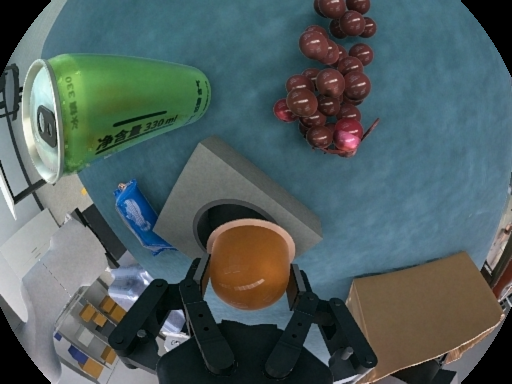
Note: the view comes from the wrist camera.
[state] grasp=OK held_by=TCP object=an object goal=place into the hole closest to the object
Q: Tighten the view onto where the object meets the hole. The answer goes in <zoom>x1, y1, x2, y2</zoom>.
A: <zoom>170, 140, 380, 350</zoom>
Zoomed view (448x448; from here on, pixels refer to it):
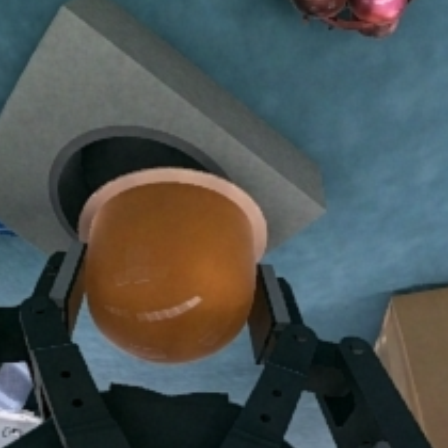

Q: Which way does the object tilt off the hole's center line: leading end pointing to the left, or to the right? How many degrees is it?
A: 9° left

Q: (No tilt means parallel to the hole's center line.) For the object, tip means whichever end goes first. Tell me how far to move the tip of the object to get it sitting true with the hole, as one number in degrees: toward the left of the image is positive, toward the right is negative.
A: -9°

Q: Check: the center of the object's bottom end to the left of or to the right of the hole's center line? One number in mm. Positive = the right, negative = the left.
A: 17.3

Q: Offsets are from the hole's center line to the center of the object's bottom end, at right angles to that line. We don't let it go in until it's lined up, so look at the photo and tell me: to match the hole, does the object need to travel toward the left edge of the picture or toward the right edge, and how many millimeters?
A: Toward the left edge, 17.3 mm

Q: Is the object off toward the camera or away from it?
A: toward

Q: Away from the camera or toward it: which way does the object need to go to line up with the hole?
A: away

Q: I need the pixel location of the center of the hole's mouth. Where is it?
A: (140, 213)

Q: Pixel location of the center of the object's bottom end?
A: (172, 241)

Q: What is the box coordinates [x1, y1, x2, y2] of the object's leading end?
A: [78, 167, 266, 294]

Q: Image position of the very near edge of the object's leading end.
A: (198, 170)

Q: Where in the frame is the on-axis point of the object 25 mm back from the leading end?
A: (169, 288)

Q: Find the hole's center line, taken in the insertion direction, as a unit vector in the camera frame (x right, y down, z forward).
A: [0.17, -0.46, 0.87]

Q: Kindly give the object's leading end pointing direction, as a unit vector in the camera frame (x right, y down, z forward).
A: [0.02, -0.49, 0.87]

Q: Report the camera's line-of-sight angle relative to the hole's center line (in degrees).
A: 45

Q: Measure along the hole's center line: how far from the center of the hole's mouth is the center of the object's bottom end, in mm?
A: 18.6 mm

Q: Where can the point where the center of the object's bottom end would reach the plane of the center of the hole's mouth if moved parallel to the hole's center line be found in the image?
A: (179, 213)
